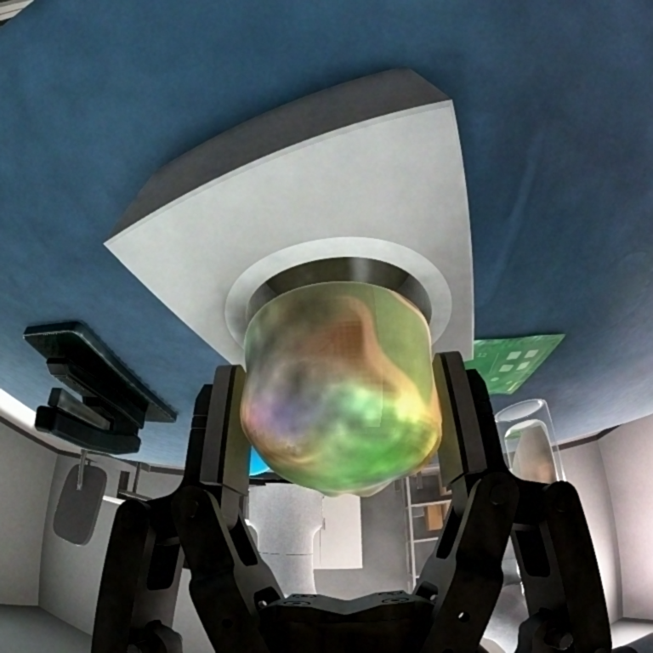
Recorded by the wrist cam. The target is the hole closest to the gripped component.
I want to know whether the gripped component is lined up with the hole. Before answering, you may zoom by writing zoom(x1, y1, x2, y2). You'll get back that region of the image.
zoom(150, 170, 550, 570)
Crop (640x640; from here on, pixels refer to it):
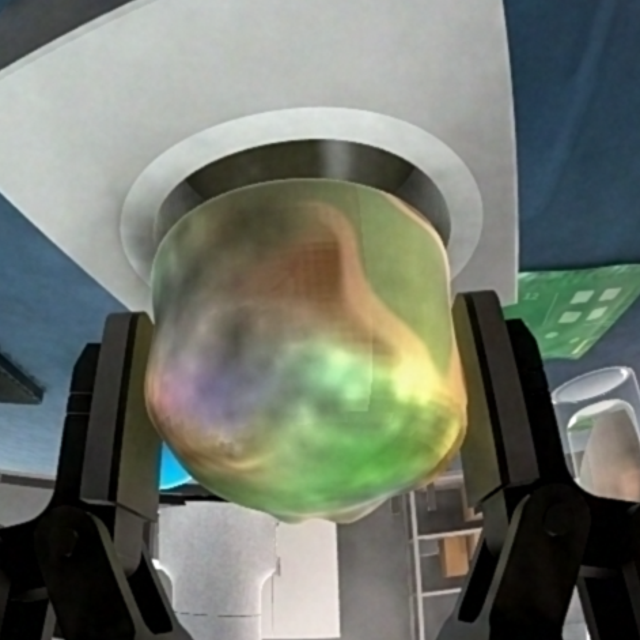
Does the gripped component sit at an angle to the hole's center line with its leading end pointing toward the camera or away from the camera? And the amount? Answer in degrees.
away, 0.9°
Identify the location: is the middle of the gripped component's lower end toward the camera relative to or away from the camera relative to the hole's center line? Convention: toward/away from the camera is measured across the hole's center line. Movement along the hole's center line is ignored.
away
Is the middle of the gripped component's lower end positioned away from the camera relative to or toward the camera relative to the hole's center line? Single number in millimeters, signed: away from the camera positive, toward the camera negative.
4.5
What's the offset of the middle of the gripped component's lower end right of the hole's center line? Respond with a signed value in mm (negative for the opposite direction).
-0.9
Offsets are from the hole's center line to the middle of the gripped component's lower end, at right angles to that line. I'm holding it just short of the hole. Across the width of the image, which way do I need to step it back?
To the right.
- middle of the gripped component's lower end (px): (299, 272)
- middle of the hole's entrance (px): (302, 249)
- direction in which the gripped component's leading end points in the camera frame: [-0.02, -0.79, 0.61]
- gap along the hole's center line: 2.6 mm
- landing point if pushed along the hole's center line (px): (298, 262)
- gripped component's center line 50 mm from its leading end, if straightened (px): (306, 511)
